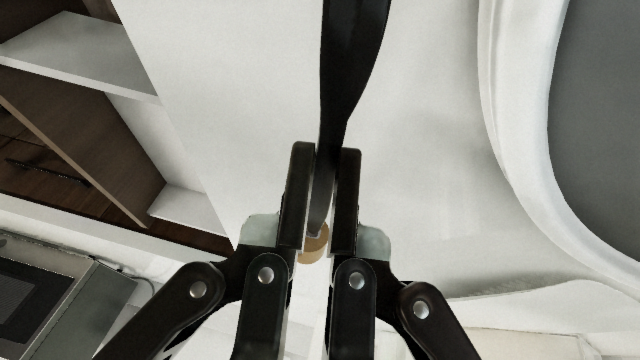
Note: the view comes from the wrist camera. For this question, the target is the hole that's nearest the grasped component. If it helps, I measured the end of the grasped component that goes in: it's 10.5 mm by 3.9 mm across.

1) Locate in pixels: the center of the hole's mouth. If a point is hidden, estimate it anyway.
(308, 231)

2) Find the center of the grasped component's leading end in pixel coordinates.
(313, 232)

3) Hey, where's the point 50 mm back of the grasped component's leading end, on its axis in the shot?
(318, 192)

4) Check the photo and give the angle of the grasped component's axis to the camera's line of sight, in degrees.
22.3°

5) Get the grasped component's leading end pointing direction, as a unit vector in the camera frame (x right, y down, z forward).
[-0.08, 0.55, 0.83]

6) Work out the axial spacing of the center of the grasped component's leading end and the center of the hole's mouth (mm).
2 mm

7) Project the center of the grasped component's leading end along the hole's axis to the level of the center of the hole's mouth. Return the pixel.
(312, 232)

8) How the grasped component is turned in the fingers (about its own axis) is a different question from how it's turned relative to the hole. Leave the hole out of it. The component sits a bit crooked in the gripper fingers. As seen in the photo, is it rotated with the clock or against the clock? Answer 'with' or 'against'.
against

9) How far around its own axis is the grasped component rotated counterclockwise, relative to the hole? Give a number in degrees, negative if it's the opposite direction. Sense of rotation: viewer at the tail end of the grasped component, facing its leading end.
18.2

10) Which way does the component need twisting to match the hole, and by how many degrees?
Clockwise, 18.2°

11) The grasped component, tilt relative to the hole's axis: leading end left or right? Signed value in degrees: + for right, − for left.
1.0

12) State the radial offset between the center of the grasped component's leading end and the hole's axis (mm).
3 mm
